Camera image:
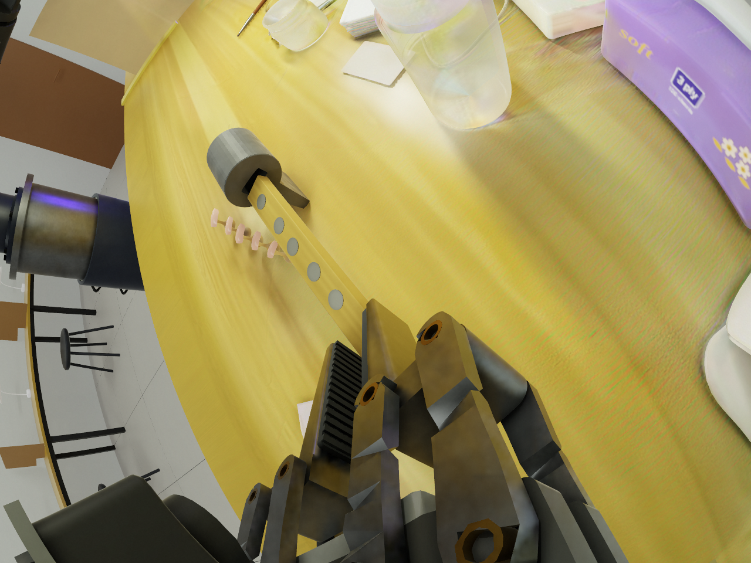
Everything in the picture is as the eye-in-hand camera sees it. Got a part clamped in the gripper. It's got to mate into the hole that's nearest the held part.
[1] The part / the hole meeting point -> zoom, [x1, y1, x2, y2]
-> [210, 140, 330, 260]
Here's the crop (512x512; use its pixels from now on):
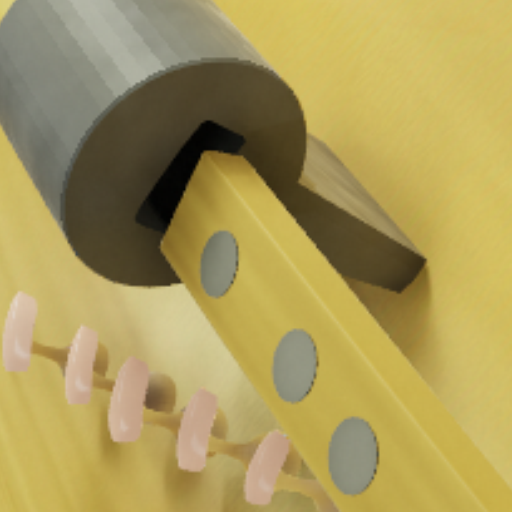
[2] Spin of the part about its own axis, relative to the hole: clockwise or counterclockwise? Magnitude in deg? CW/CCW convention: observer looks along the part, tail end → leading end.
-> 13° counterclockwise
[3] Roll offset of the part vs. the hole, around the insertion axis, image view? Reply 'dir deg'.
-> ccw 13
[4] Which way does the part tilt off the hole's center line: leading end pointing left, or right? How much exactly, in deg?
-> 0°
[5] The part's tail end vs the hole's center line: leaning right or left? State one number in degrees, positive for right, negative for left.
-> 0
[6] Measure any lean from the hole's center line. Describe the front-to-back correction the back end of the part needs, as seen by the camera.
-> Leaning away from the camera
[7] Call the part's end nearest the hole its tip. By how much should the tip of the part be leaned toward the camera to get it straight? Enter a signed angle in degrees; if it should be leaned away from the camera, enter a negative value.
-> 2°
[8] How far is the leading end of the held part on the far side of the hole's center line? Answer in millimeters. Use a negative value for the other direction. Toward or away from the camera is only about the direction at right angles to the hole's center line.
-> +3.2
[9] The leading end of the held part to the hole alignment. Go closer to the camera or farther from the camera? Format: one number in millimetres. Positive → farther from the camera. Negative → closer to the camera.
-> -3.2
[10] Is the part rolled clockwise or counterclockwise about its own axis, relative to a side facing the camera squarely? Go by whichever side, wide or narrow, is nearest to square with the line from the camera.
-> Counterclockwise
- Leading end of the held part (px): (200, 201)
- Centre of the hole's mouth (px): (188, 179)
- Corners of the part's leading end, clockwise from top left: (203, 146), (245, 154), (198, 253), (156, 247)
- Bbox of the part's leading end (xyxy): [156, 146, 245, 253]
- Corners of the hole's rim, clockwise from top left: (203, 117), (247, 138), (175, 238), (130, 220)
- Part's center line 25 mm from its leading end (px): (267, 293)
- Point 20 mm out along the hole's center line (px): (242, 252)
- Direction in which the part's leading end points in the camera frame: [-0.60, -0.69, 0.41]
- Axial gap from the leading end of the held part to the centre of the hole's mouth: 2.2 mm
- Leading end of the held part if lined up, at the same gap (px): (194, 186)
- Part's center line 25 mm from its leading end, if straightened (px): (270, 296)
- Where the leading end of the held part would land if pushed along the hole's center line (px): (194, 193)
